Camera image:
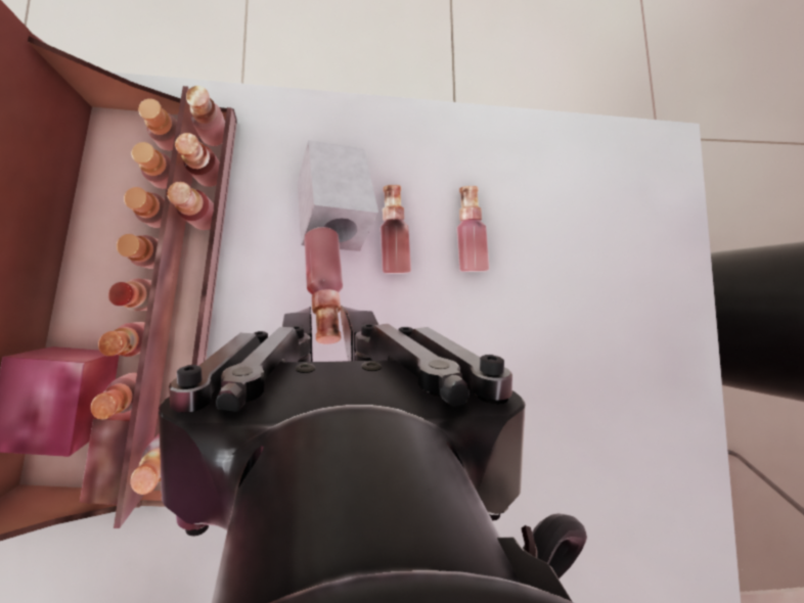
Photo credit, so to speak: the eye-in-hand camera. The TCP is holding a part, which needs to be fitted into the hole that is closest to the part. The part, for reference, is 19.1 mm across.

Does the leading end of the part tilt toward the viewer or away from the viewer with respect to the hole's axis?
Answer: toward
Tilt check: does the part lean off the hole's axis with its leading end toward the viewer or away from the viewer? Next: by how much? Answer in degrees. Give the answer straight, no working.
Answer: toward, 11°
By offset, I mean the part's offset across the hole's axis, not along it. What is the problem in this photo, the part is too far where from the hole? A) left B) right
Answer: A
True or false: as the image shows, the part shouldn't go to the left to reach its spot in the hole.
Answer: True
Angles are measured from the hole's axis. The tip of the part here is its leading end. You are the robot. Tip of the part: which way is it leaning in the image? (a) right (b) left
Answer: a
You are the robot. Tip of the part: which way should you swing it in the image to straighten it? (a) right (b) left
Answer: b
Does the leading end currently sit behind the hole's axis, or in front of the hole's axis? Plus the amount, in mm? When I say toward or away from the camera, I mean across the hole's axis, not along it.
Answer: in front, 3 mm
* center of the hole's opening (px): (339, 230)
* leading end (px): (321, 234)
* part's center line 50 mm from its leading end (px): (327, 321)
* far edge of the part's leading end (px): (322, 243)
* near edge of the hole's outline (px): (338, 218)
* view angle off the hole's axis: 48°
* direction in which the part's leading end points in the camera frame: [-0.07, -0.84, 0.54]
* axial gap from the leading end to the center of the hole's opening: 4 mm
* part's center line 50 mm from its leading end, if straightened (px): (328, 312)
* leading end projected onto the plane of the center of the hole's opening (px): (320, 229)
